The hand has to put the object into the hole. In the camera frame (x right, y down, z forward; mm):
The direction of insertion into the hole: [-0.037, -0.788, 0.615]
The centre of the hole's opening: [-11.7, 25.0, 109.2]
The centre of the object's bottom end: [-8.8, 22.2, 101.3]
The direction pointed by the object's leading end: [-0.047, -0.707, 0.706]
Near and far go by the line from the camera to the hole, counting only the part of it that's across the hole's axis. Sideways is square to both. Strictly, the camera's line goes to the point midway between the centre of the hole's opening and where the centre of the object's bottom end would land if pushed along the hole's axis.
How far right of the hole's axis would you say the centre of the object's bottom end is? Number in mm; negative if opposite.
2
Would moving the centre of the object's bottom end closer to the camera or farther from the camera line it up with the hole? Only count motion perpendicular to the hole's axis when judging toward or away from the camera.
farther
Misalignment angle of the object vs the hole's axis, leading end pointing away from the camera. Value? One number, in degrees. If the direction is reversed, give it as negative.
7.0
